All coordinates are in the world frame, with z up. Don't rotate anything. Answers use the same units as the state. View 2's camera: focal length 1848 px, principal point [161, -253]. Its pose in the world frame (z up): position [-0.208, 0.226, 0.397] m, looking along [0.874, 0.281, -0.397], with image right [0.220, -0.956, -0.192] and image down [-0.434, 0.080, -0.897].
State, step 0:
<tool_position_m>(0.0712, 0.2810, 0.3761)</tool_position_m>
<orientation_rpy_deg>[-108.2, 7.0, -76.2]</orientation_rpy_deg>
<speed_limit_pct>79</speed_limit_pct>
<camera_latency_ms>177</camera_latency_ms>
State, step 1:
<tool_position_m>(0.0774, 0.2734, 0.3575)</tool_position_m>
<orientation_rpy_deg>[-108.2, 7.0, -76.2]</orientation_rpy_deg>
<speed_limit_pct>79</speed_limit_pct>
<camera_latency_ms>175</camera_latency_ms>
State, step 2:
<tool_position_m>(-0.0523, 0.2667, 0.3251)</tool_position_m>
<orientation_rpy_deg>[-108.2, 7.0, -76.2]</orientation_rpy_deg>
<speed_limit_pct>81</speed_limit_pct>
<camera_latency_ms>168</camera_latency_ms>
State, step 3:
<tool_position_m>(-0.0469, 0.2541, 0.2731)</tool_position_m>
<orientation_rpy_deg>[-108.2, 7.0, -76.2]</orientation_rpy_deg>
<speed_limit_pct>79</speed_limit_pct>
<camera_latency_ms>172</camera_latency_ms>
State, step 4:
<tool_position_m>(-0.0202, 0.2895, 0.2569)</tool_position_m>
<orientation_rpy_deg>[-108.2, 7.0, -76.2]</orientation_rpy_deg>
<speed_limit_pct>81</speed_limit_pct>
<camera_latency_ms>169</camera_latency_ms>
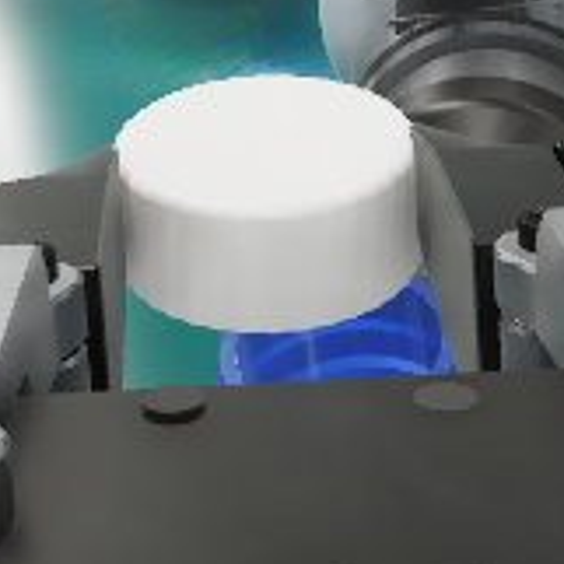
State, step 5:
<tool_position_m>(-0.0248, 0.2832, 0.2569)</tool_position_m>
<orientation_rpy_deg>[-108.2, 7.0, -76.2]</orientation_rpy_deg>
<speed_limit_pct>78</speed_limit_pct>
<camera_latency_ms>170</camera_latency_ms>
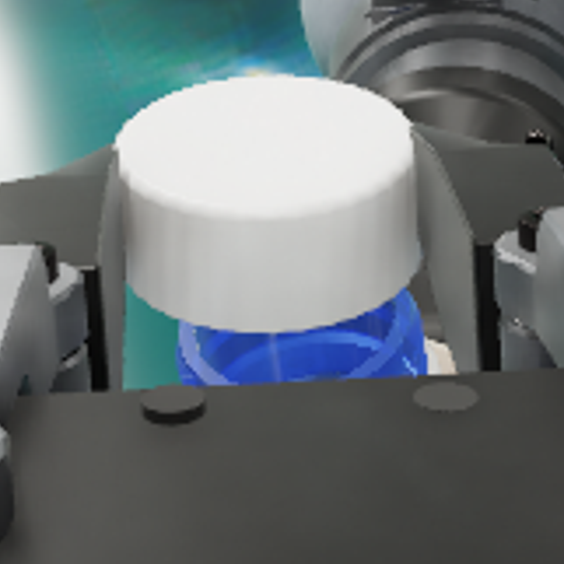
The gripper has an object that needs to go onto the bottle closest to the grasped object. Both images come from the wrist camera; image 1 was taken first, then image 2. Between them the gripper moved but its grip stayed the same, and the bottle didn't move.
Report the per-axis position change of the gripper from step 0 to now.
(-0.0960, 0.0022, -0.1192)
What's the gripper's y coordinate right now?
0.2832 m
